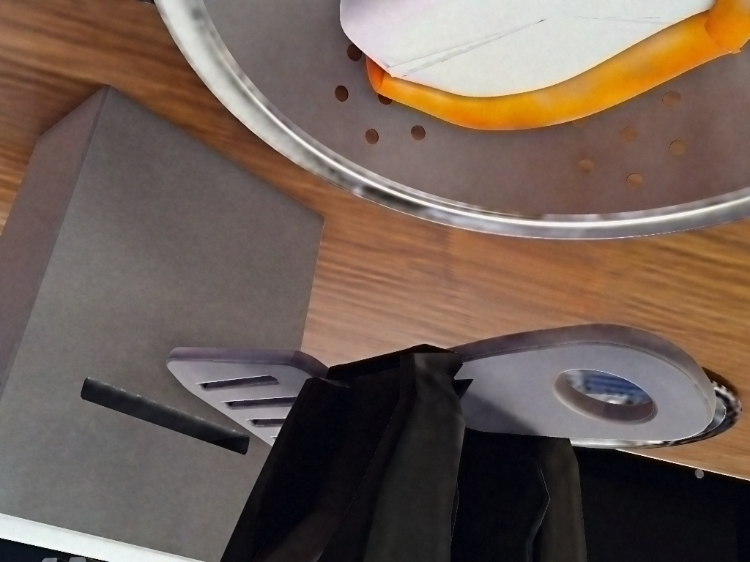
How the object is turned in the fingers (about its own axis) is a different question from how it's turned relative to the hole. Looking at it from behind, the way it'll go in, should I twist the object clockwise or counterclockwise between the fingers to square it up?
counterclockwise
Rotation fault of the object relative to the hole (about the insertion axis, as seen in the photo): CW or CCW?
CW
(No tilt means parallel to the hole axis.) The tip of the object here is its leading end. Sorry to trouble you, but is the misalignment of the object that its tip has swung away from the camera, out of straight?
Yes
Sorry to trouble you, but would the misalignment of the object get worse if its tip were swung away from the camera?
Yes
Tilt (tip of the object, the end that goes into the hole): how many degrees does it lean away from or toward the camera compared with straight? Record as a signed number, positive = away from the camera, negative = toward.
3.4°
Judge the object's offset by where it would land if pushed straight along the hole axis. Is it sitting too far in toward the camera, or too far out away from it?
Too far out away from it
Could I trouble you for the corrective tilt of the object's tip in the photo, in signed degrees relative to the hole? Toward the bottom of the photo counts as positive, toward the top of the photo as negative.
+4.5°
